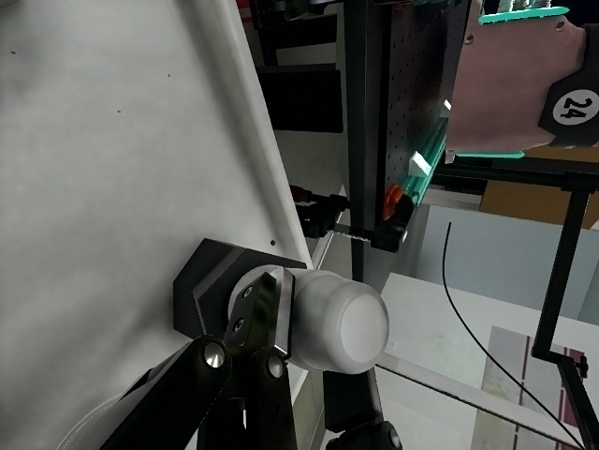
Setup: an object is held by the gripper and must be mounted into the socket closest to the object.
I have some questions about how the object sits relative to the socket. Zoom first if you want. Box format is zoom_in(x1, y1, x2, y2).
zoom_in(140, 200, 390, 450)
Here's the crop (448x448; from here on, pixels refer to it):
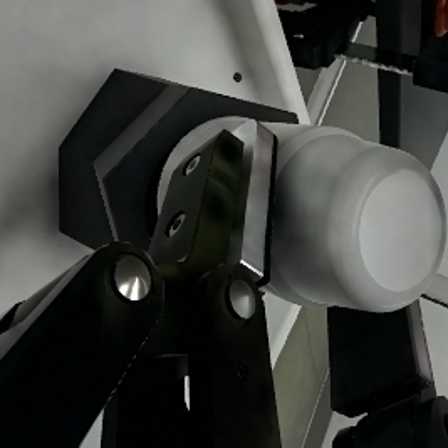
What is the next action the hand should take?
Swing the object's rear end 10° to the left and 5° toward the bottom of the picture, pivoting on its leading end. Shift the object 1 mm to the left and 3 mm toward the bottom of the picture. Then guide it straight in.
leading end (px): [229, 193]
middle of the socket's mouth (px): [222, 201]
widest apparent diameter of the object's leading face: 159 px
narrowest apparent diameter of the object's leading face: 135 px
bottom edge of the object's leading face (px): [231, 272]
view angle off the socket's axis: 21°
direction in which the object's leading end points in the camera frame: [-0.54, 0.12, 0.83]
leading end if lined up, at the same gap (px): [225, 203]
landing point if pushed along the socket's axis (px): [225, 190]
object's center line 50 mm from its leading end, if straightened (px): [301, 240]
